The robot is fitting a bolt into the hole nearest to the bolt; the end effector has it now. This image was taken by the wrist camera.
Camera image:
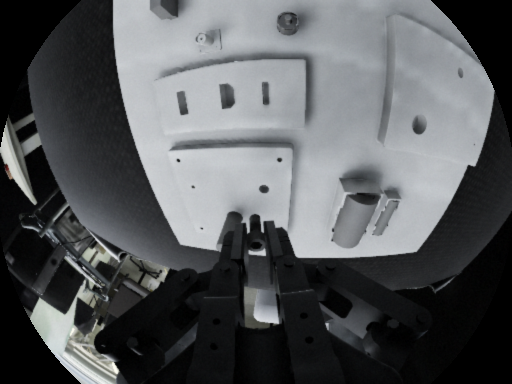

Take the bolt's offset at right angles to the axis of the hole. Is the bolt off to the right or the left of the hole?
It's off to the left.
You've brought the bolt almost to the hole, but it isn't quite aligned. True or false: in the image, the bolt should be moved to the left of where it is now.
False
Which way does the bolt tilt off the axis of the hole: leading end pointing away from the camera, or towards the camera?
Away
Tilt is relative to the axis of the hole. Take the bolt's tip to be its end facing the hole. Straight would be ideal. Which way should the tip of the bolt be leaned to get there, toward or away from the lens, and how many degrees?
Toward the lens, 8°
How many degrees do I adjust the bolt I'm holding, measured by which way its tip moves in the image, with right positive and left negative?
10°
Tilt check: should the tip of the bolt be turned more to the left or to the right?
right
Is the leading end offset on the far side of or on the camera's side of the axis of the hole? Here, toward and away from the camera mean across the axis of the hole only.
Far side
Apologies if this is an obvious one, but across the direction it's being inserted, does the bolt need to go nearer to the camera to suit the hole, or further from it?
nearer
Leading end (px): (254, 217)
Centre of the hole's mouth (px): (264, 189)
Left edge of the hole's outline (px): (259, 188)
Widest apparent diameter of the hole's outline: 10 px
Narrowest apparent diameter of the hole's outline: 8 px
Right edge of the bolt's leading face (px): (260, 218)
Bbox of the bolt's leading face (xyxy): [249, 213, 260, 222]
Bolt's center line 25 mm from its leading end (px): (256, 242)
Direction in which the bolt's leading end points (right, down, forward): [-0.04, -0.51, 0.86]
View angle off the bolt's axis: 39°
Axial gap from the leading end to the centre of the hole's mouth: 31.4 mm
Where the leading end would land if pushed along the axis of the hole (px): (260, 193)
